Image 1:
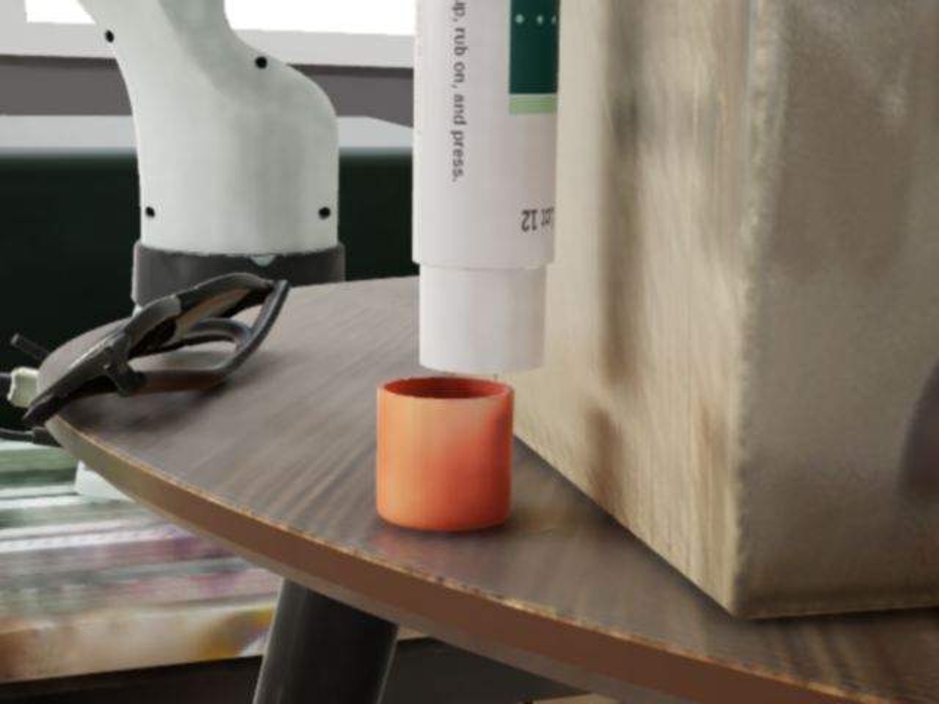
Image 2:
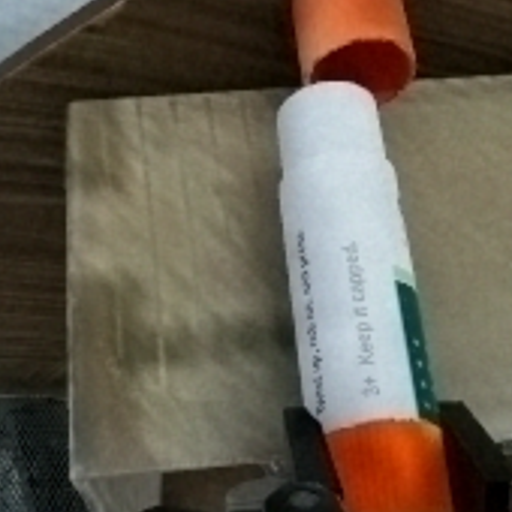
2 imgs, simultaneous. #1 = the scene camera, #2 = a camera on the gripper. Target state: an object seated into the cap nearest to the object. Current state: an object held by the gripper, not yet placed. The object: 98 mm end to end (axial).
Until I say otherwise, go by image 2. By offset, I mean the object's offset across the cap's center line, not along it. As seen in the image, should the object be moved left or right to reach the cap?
Right
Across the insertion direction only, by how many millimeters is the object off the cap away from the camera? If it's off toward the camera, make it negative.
+3 mm
